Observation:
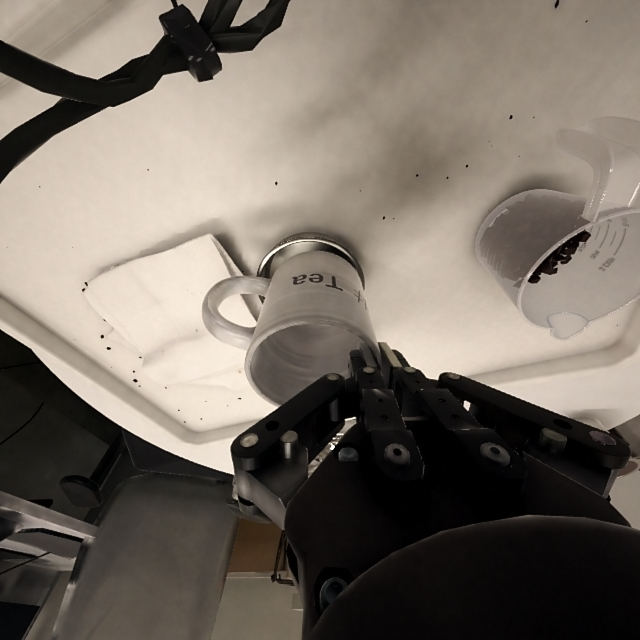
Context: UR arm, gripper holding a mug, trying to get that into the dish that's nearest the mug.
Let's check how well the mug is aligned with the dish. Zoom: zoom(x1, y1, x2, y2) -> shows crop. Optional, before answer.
zoom(220, 200, 460, 440)
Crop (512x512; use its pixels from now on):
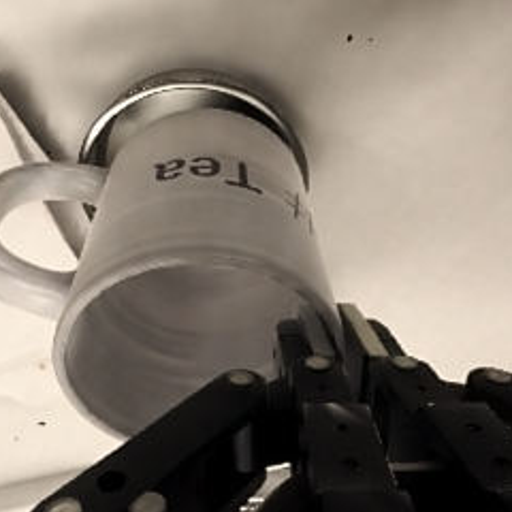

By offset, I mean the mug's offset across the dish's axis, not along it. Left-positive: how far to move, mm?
5 mm

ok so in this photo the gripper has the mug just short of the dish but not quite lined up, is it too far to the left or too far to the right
too far to the right

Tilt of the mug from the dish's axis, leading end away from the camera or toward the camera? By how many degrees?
Away, 3°

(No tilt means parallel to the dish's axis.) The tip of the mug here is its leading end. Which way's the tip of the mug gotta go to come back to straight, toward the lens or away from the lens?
Toward

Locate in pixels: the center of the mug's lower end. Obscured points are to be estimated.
x=205, y=200

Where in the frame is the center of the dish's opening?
x=193, y=191

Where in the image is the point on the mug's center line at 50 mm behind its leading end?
x=203, y=274

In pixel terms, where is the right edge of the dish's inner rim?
x=298, y=197

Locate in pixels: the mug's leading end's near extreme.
x=210, y=106

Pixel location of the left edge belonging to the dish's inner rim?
x=86, y=186

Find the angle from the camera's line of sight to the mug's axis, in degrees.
30°

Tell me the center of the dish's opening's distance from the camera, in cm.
23.4 cm

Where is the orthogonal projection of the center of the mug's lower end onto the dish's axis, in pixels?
x=192, y=199

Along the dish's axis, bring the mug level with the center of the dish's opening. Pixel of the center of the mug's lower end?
x=205, y=193
